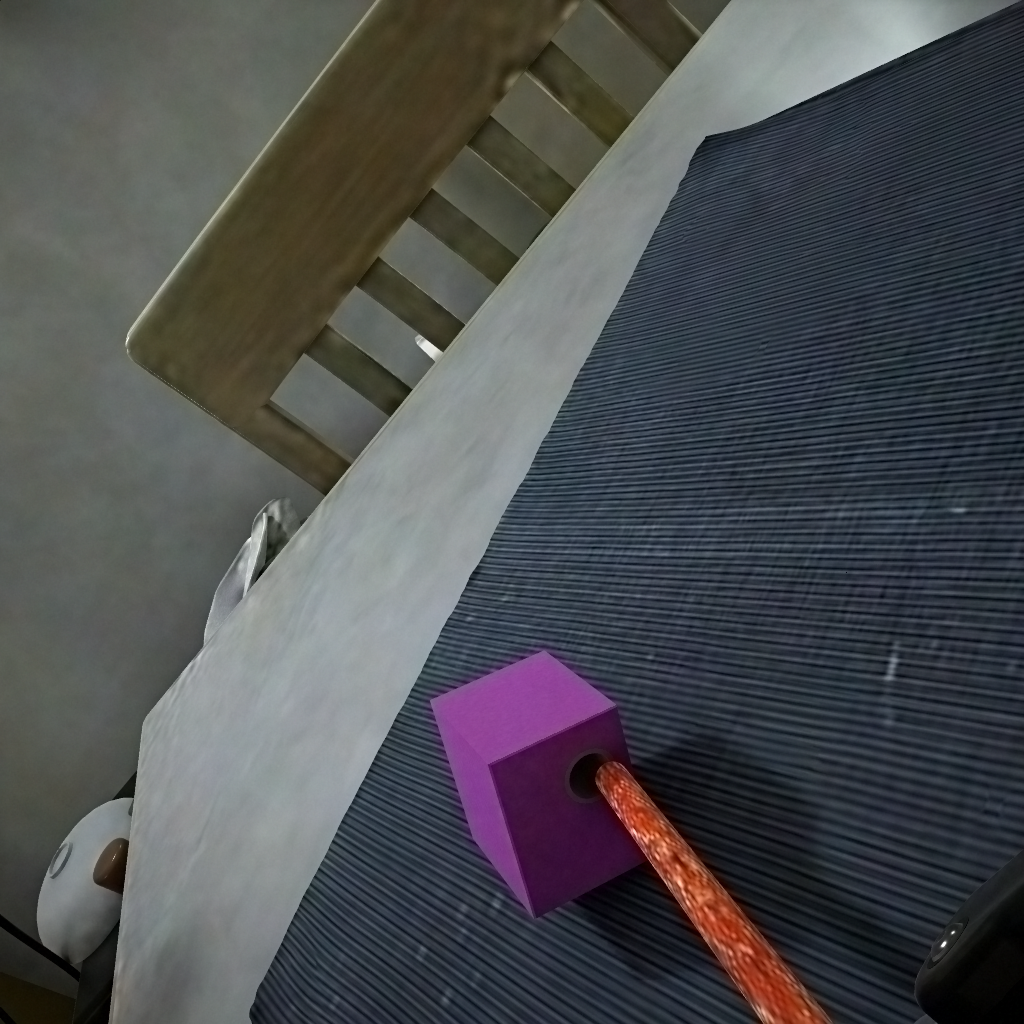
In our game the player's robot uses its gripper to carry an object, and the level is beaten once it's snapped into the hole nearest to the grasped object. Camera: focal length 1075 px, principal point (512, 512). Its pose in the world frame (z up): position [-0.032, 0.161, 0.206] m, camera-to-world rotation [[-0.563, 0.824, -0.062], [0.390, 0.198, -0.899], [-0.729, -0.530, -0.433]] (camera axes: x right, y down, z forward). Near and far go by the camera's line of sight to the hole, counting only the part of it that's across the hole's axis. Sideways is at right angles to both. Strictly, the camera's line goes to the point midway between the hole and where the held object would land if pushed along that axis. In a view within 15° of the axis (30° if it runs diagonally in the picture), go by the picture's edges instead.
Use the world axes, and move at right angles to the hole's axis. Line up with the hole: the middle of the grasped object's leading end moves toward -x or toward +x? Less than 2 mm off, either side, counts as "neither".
+x
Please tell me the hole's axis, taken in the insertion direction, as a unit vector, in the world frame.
[0.00, -1.00, 0.00]
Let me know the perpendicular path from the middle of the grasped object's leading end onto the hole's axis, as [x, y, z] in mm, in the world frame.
[2.6, 0.0, 4.2]
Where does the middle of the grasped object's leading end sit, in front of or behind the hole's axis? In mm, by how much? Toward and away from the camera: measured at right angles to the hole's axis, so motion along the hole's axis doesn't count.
Behind, 4 mm
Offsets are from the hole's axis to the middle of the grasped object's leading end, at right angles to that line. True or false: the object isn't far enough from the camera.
False
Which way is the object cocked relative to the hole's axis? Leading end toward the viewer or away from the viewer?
Away
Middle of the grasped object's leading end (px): (611, 777)
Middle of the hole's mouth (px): (591, 776)
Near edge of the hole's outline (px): (576, 762)
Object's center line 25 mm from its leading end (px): (637, 812)
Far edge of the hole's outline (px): (605, 789)
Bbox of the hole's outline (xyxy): [569, 753, 612, 798]
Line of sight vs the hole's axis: 37.3 degrees
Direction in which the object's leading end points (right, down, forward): [-0.16, -0.09, 0.98]
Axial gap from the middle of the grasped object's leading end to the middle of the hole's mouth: 2 mm
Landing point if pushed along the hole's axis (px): (608, 774)
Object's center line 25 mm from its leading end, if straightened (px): (661, 821)
